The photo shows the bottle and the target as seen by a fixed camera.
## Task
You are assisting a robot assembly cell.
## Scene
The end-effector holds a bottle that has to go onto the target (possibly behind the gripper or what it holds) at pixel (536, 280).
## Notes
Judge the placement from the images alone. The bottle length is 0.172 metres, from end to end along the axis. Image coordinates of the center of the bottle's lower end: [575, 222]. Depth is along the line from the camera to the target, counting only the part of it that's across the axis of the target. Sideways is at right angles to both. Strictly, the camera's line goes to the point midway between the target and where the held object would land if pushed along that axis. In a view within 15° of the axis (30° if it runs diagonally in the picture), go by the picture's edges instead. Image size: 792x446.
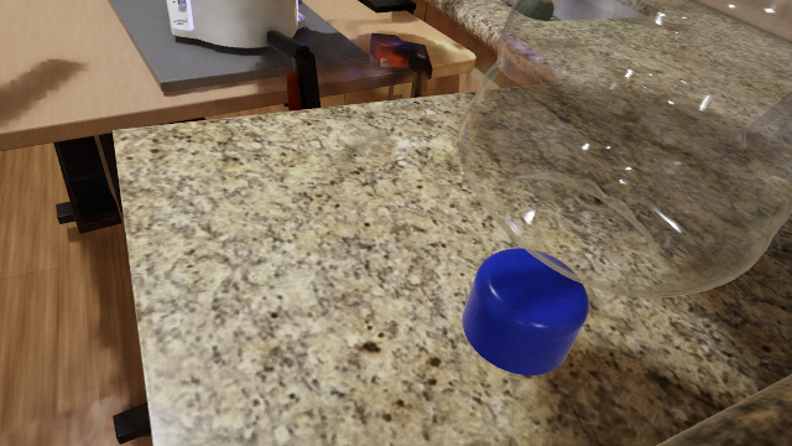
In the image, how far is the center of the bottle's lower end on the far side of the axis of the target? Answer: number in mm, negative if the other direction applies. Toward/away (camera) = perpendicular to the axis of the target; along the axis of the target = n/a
0

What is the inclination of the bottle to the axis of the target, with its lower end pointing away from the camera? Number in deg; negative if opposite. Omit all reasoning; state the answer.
-10

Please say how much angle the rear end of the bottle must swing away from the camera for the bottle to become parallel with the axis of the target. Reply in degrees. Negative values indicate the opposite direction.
-10

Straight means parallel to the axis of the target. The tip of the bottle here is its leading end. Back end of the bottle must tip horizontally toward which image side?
Left

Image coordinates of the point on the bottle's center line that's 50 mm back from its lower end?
[709, 3]

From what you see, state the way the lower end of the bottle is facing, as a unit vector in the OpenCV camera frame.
[-0.30, 0.79, 0.53]

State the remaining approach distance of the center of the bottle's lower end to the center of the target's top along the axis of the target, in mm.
22 mm

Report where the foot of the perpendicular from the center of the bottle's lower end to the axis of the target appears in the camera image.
[564, 216]

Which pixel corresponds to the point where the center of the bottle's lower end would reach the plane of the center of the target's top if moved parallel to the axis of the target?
[546, 286]
